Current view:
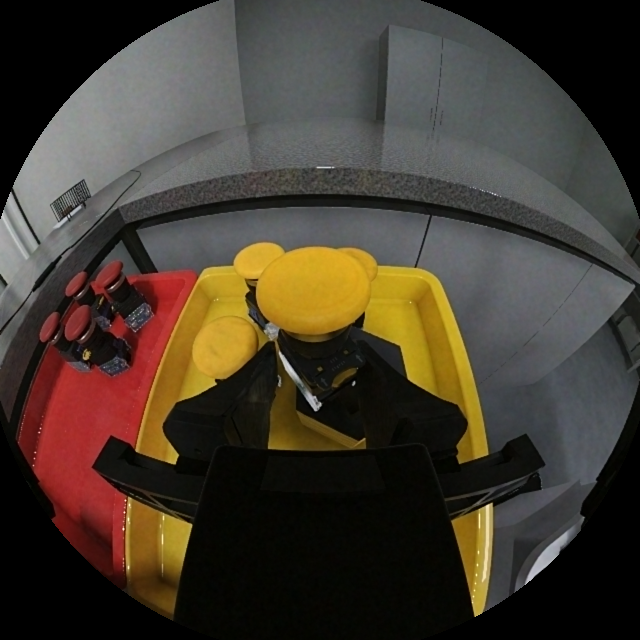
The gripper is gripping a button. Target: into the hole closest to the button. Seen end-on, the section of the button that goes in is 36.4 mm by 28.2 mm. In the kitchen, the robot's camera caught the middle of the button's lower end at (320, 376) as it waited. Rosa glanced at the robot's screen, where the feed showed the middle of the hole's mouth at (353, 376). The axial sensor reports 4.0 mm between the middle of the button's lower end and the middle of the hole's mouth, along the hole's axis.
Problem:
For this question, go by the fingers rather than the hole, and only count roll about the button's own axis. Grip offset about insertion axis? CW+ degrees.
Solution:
-34°
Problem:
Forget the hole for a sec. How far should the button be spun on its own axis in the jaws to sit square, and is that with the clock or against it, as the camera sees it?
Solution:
34 degrees with the clock
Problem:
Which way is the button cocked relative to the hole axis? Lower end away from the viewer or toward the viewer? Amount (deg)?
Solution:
0°
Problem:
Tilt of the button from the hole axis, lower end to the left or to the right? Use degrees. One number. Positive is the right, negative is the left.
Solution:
1
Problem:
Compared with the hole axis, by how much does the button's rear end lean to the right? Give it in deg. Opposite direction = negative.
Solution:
-1
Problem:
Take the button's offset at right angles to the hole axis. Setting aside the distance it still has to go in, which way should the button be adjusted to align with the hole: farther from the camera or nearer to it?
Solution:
Farther
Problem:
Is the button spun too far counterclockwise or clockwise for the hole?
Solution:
Counterclockwise
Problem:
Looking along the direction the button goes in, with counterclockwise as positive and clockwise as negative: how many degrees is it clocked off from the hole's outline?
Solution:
3°
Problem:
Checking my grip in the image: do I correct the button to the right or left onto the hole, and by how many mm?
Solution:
Right, 19 mm
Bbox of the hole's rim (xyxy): [314, 341, 392, 415]
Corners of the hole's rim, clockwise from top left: (314, 364), (354, 341), (392, 387), (351, 415)
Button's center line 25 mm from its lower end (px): (318, 355)
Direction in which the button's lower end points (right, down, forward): [0.03, 0.62, 0.79]
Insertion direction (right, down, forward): [0.02, 0.61, 0.79]
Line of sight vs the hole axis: 25°
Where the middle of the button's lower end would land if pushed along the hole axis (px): (320, 379)
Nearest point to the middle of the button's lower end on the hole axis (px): (354, 373)
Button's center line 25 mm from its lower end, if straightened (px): (319, 355)
